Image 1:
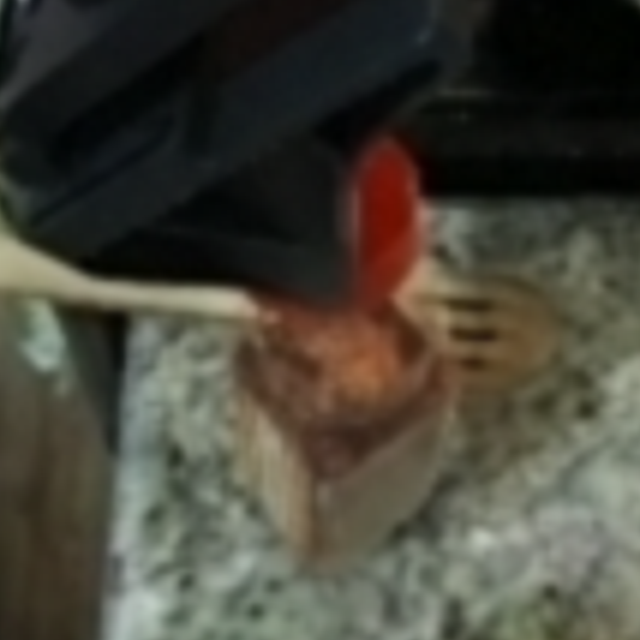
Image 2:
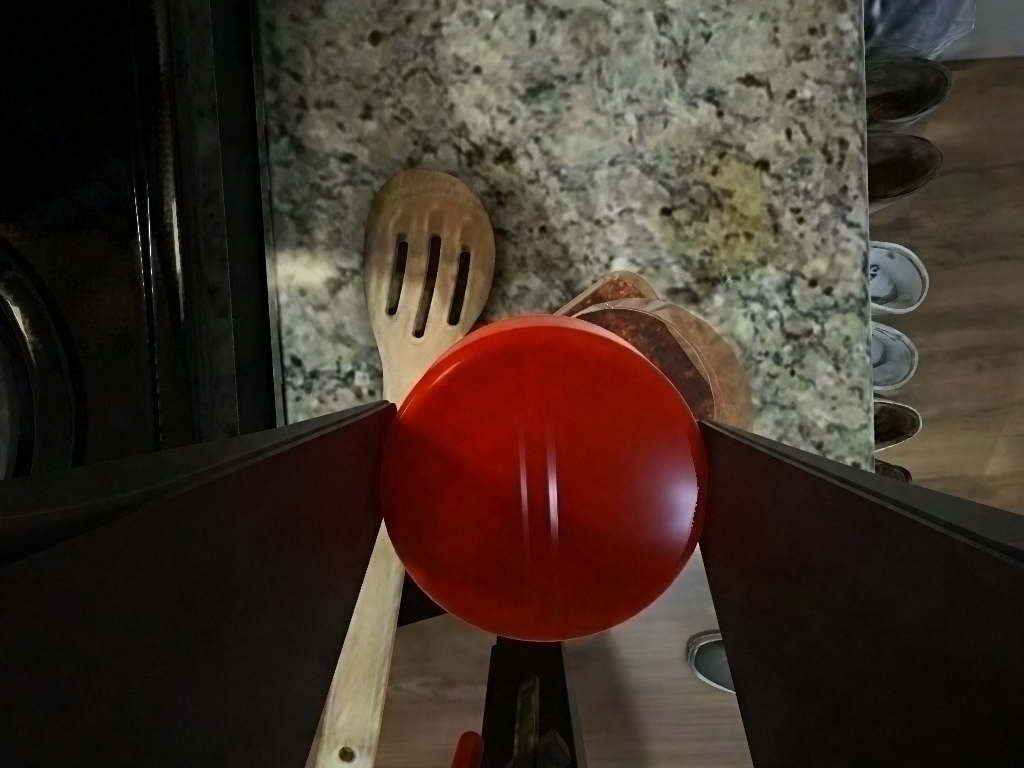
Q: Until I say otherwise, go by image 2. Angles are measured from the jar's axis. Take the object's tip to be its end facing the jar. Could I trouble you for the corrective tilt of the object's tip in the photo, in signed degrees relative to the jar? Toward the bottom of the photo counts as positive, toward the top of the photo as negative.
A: +8°

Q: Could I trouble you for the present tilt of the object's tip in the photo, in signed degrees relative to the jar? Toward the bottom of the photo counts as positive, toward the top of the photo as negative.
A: -8°

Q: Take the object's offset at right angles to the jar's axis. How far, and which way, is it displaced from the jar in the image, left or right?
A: 19.7 mm left

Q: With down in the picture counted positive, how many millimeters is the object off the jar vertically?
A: 6.9 mm

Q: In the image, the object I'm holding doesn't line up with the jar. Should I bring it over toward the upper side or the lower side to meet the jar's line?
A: upper

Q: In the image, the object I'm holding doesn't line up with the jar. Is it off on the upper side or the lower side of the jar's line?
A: lower
